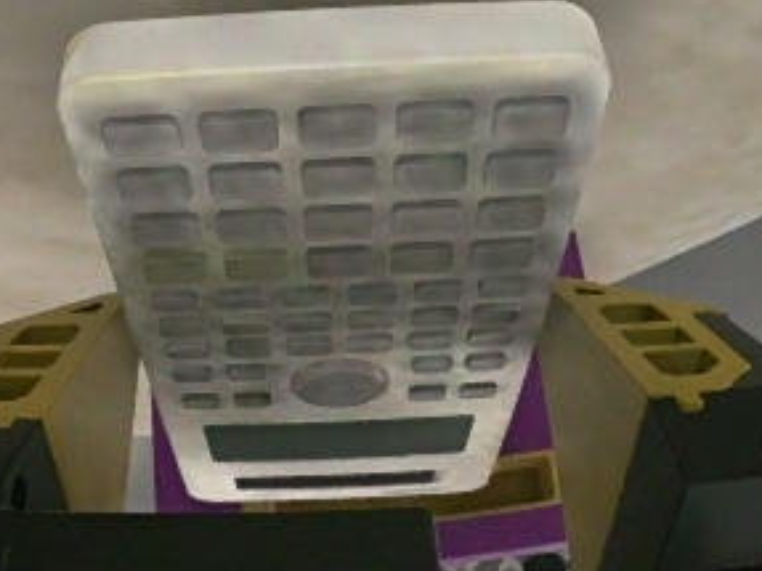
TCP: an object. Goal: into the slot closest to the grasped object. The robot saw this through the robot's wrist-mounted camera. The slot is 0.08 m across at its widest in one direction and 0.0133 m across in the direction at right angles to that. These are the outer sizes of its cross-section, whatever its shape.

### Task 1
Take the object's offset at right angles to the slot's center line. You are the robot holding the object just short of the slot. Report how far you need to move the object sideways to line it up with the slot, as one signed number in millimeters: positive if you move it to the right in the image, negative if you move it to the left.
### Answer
+21 mm
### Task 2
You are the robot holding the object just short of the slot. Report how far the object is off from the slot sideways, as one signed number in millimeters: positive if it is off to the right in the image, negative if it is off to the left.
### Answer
-21 mm
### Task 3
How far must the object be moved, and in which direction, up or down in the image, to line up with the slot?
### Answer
4 mm down
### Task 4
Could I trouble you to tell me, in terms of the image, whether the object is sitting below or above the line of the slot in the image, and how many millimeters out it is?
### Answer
Above, 4 mm
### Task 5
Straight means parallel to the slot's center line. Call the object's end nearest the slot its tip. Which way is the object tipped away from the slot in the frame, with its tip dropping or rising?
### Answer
dropping
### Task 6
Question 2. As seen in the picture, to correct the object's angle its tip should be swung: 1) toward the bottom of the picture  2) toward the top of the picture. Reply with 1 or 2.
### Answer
2
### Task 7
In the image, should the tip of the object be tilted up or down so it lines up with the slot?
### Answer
up
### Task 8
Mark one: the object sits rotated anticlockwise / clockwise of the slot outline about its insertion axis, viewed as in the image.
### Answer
clockwise
